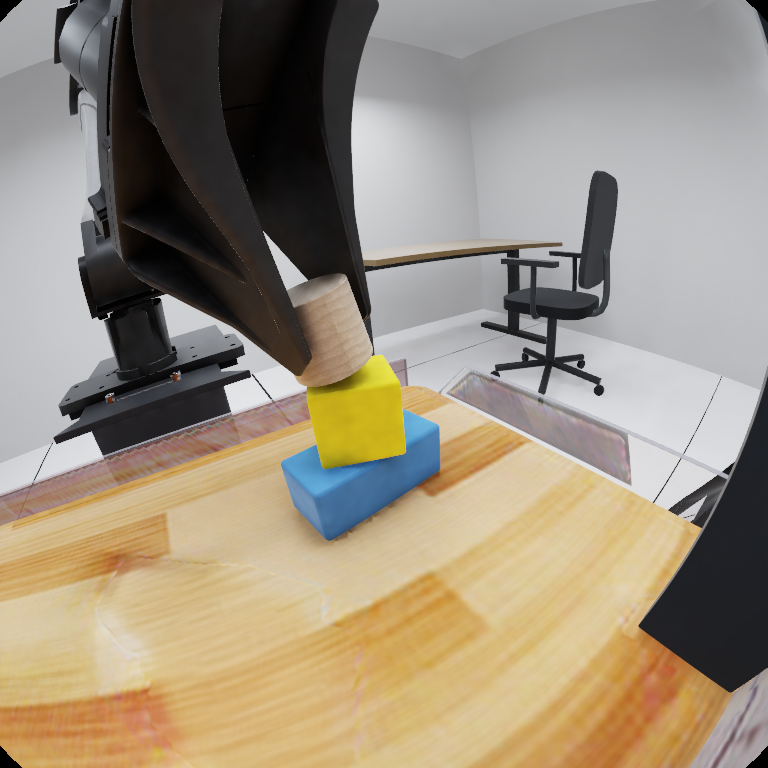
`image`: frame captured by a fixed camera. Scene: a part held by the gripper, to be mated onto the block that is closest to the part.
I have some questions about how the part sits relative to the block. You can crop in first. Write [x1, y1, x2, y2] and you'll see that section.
[220, 250, 440, 470]
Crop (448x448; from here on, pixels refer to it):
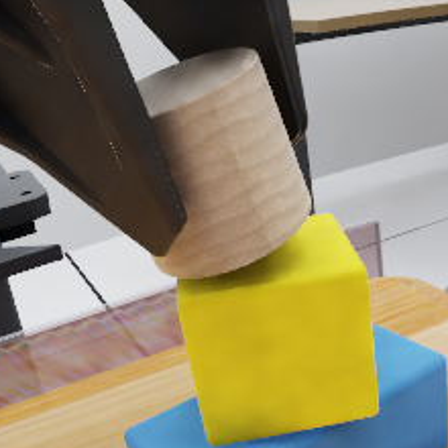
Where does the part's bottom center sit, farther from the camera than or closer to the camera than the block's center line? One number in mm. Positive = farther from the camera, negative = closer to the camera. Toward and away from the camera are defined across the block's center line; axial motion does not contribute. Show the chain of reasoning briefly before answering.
Bottom at [232, 229], block at [262, 250]
Gap along the axis ≈ 5.3 mm
Pushed straight on, it lands at [236, 256]
Its miss has a component of 1.8 px closer to the camera
Scale that way ≈ 2.02 px/mm
Offset = 1.8 / 2.02 = 0.9 mm
=> -0.9
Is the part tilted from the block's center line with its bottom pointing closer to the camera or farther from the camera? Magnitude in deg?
6° farther
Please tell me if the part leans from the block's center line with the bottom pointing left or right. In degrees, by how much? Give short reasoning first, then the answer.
Bottom at [232, 229]
20 mm back along its center line: [190, 131]
If it were straight, that would be at [215, 121]
The difference has a component of 25.7 px left
At about 5.82 px/mm, that's 25.7 / 5.82 = 4.4 mm
Its back end leans asin(4.4 / 20) = 13° that way, so its bottom points right
=> 13° right
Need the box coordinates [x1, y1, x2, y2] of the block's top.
[174, 209, 368, 300]
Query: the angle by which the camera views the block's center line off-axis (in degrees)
68
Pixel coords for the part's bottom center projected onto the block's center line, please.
[258, 223]
